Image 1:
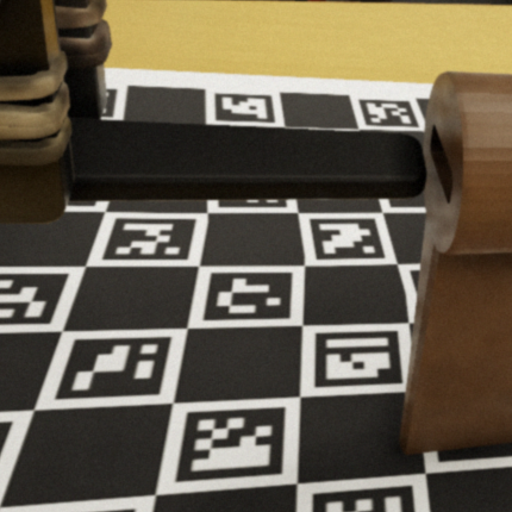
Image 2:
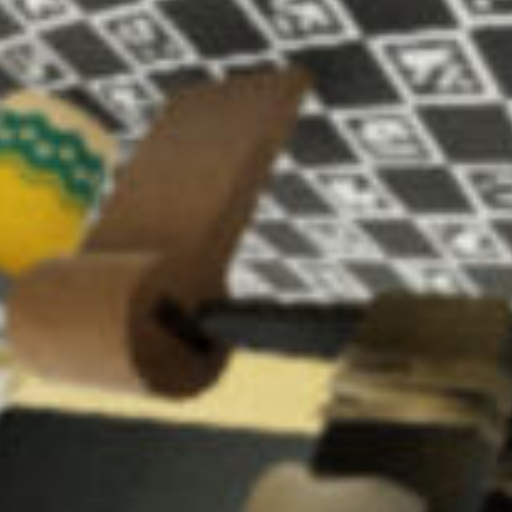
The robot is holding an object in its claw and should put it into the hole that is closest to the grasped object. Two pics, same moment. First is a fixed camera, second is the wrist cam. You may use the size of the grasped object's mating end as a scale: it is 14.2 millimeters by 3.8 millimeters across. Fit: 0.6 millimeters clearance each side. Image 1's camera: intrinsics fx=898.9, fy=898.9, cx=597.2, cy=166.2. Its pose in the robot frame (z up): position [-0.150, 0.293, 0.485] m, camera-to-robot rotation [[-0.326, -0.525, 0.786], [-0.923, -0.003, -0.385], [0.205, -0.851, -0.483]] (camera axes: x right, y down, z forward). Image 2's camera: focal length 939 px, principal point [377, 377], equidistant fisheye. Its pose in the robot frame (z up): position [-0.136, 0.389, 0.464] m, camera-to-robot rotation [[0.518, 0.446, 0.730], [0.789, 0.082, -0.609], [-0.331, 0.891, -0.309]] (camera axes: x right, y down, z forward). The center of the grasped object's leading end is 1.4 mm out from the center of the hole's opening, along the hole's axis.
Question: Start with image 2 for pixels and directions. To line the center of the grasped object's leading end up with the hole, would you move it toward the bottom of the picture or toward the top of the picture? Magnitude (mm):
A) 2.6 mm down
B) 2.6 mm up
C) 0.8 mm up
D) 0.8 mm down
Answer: D
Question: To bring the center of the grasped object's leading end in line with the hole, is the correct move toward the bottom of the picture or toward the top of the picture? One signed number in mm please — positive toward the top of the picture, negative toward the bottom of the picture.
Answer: -0.8
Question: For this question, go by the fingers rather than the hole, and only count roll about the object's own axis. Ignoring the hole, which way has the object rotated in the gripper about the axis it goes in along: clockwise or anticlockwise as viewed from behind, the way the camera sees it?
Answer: clockwise
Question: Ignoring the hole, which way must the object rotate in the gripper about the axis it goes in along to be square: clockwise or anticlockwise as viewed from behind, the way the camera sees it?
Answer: anticlockwise
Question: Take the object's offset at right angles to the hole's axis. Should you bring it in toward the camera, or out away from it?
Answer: In toward the camera
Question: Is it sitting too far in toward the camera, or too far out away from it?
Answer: Too far out away from it
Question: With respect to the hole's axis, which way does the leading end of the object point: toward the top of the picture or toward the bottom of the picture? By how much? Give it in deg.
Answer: 1 deg up
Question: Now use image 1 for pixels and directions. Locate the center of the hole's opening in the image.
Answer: [441, 162]
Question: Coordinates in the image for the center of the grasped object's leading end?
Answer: [424, 164]
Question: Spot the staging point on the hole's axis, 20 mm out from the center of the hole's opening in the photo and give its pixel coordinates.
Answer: [295, 162]
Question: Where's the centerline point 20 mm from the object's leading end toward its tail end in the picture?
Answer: [282, 161]
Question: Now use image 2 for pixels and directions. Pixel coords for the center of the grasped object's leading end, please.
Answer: [210, 324]
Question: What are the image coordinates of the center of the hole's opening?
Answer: [184, 326]
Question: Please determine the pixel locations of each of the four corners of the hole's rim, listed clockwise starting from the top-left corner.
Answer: [161, 291], [217, 336], [206, 360], [149, 317]
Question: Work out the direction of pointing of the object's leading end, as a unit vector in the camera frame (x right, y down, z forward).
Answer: [-0.79, -0.10, 0.61]
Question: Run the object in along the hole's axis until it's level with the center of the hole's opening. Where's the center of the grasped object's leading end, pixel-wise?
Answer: [205, 323]
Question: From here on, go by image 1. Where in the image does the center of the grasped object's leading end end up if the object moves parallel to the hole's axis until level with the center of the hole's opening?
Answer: [433, 164]
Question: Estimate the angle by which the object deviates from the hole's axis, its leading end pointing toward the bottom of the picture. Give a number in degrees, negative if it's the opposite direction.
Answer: 1
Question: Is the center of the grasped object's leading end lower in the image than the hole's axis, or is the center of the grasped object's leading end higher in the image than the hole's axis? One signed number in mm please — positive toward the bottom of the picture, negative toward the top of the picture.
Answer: 0.3
